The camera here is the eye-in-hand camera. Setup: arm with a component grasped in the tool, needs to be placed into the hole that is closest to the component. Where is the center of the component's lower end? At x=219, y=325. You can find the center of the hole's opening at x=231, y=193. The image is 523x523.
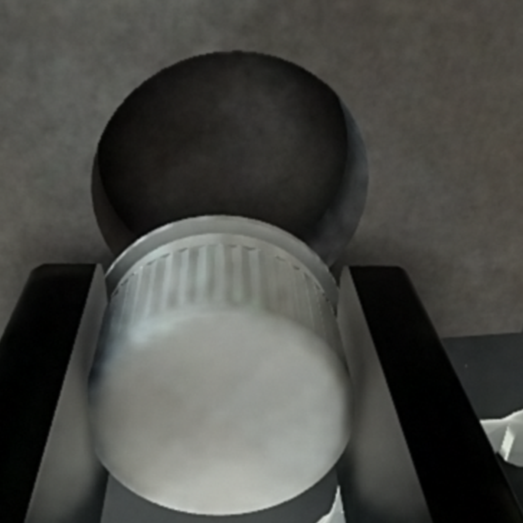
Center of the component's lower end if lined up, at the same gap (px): x=234, y=206
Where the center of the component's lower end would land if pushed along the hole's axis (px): x=217, y=310
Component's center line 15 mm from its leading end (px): x=219, y=416
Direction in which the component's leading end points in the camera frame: [-0.02, -0.55, 0.83]

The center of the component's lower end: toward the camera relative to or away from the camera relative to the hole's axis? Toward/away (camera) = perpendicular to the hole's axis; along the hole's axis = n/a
Away

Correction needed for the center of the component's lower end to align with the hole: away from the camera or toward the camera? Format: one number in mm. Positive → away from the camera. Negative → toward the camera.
-13.9
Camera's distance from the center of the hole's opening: 7.8 cm

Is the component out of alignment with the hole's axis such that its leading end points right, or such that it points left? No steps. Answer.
Right
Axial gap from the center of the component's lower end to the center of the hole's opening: 3.1 mm
